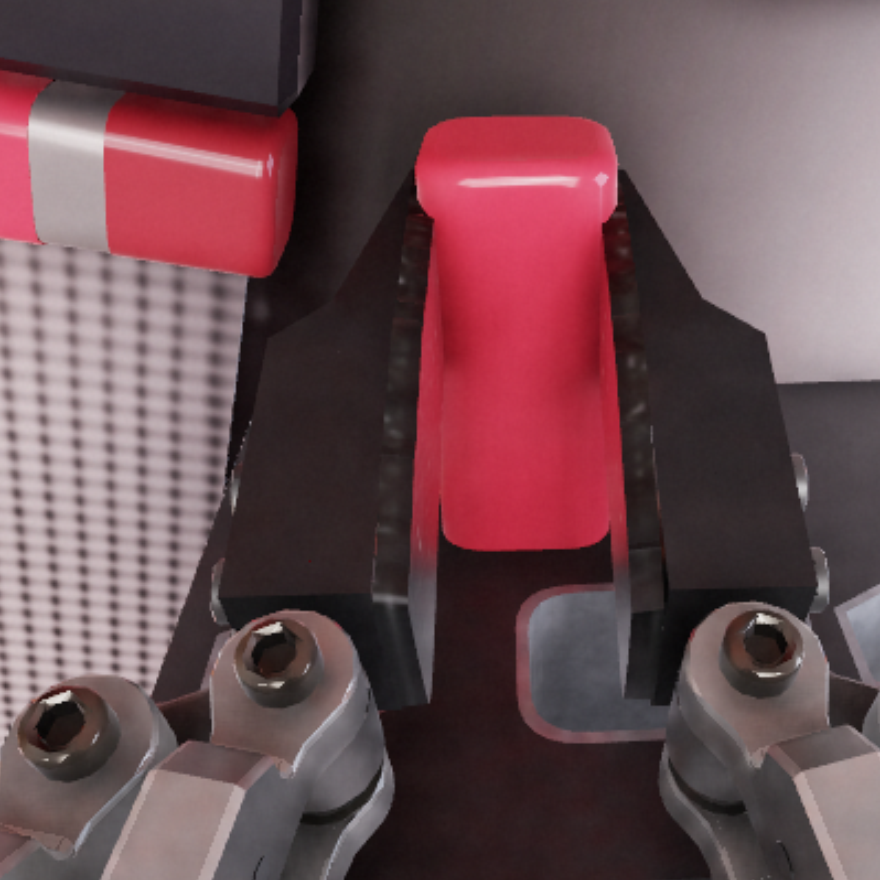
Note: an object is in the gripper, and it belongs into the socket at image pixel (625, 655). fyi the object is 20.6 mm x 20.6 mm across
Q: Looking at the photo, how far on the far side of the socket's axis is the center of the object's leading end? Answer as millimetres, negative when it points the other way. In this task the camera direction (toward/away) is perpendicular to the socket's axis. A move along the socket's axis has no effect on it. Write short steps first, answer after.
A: Leading end at (526, 500), socket at (625, 655)
Gap along the axis ≈ 11.1 mm
Pushed straight in, it lands at (528, 567)
Its miss has a component of 87.4 px away from the camera
Scale that way ≈ 5.44 px/mm
Offset = 87.4 / 5.44 = 16.1 mm
Answer: +16.1
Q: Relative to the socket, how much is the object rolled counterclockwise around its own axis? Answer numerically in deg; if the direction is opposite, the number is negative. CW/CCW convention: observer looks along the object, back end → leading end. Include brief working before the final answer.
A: Across its leading end, its midline runs from (444, 502) to (607, 499)
Matched to the socket, that would run from (444, 503) to (607, 497)
So it's rolled about 2° clockwise
Answer: -2
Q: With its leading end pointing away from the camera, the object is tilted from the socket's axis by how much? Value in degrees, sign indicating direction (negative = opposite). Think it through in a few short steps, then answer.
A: Leading end at (526, 500)
30 mm back along its center line: (520, 279)
If it were straight, that would be at (519, 284)
The difference has a component of 4.7 px away from the camera
At about 3.83 px/mm, that's 4.7 / 3.83 = 1.2 mm
Its back end leans asin(1.2 / 30) = 2° that way, so its leading end points towards the camera
Answer: -2
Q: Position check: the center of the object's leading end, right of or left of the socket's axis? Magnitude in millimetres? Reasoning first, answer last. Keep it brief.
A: Leading end at (526, 500), socket at (625, 655)
Gap along the axis ≈ 11.1 mm
Pushed straight in, it lands at (528, 567)
Its miss has a component of 96.2 px left
Scale that way ≈ 7.93 px/mm
Offset = 96.2 / 7.93 = 12.1 mm
Answer: 12.1 mm left
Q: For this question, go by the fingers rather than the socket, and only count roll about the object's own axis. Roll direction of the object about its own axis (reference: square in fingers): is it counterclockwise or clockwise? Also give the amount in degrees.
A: 1° clockwise
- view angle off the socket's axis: 45°
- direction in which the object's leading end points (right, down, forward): [0.00, 0.86, 0.51]
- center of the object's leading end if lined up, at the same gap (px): (627, 584)
